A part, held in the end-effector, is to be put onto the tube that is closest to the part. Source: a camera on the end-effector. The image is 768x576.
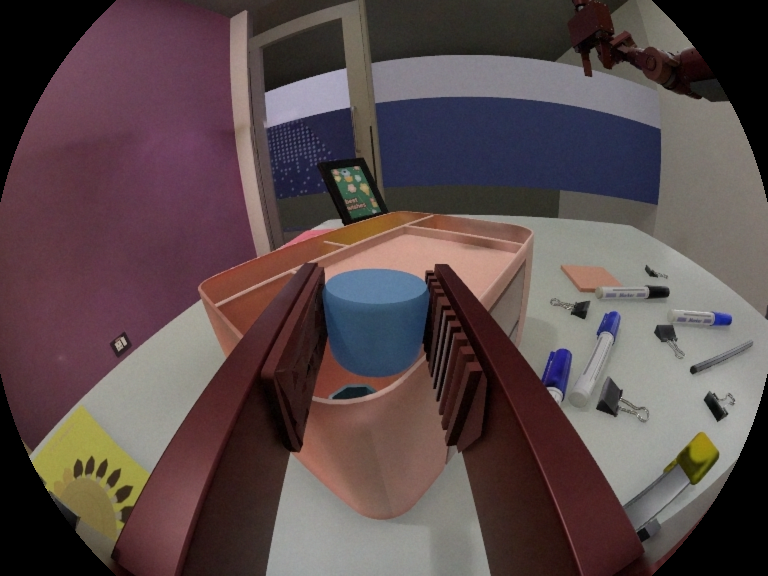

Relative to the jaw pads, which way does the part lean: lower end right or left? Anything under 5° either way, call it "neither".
neither
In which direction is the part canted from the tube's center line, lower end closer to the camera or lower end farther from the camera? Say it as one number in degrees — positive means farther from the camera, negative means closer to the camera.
-4
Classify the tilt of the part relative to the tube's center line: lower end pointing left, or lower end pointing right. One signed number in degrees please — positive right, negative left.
-7
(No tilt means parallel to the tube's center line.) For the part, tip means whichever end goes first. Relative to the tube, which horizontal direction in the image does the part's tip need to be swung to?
Right
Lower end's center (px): [375, 351]
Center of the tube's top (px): [354, 404]
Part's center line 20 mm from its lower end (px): [376, 286]
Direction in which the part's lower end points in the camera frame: [-0.02, 0.93, 0.35]
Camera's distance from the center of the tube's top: 9.5 cm
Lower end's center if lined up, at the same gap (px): [342, 355]
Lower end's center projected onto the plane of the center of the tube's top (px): [382, 400]
